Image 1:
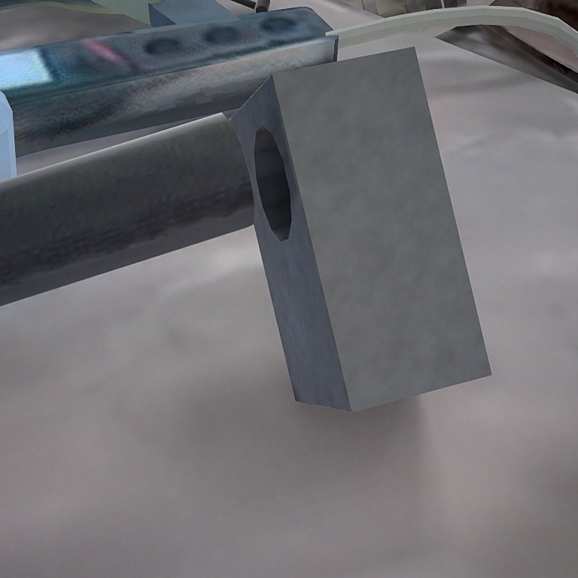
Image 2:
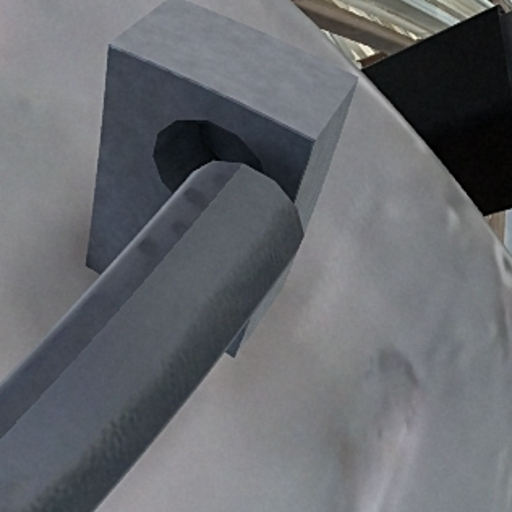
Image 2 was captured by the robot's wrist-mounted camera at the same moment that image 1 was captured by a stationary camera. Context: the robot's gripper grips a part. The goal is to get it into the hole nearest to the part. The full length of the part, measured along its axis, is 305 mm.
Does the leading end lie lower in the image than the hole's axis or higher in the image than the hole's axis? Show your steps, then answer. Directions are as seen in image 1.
Leading end at [236, 170], hole at [272, 184]
Gap along the axis ≈ 13.8 mm
Pushed straight in, it lands at [281, 160]
Its miss has a component of 20.9 px up in the image
Scale that way ≈ 3.31 px/mm
Offset = 20.9 / 3.31 = 6.3 mm
=> higher
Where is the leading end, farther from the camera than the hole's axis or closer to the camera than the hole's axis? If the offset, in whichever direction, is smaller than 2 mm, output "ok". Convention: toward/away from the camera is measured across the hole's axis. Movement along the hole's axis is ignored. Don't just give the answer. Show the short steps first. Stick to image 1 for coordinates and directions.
Image 1: leading end at [236, 170], hole at [272, 184]
Image 2: leading end at [245, 212], hole at [209, 172]
Let g be the gap along the axis, d the offset away from image 1's camera, and s the offset downward in image 1
s ≈ -6.3 mm
In image 1 it looks 9.2 mm out along the axis: 0.97 g + 0.23 d = 9.2
In image 2 it looks 15.3 mm across the axis (down is positive): -0.96 d + 0.28 s = 15.3
Solving: g = 13.7 mm, d = -17.8 mm
=> closer
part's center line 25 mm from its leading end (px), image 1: [155, 195]
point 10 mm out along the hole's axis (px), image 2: [194, 188]
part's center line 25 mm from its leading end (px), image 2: [203, 265]
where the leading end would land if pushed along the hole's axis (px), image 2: [263, 188]
